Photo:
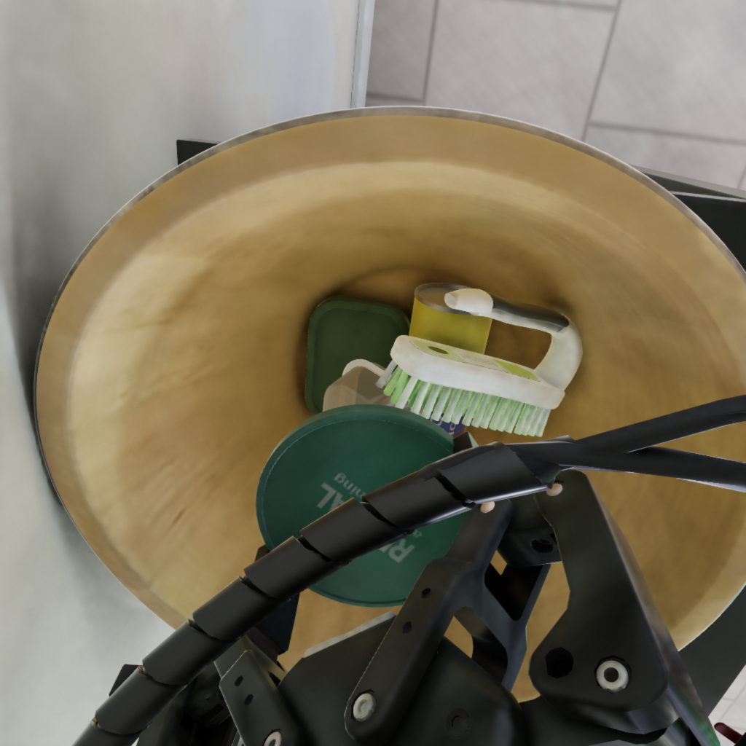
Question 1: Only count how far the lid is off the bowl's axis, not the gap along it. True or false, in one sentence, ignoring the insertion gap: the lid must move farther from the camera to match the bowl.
True, it must move farther from the camera.

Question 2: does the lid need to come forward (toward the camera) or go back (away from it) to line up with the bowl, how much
back, 18.7 mm

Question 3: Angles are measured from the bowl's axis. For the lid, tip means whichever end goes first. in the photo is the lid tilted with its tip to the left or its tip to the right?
left

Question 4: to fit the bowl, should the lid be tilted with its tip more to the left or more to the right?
right

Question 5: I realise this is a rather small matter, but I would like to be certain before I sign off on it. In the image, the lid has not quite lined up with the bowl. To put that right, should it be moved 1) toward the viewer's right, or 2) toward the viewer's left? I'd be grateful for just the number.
1

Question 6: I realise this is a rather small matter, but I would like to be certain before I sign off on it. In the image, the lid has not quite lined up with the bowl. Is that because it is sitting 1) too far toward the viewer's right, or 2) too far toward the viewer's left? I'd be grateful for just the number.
2

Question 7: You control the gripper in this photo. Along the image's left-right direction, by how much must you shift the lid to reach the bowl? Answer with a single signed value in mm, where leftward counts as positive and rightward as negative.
-5.8 mm

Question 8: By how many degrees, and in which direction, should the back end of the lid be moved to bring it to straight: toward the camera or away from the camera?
7°, away from the camera

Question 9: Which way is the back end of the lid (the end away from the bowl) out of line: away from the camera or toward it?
Toward it

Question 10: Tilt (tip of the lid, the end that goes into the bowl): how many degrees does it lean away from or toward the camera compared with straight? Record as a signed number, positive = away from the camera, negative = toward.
7°
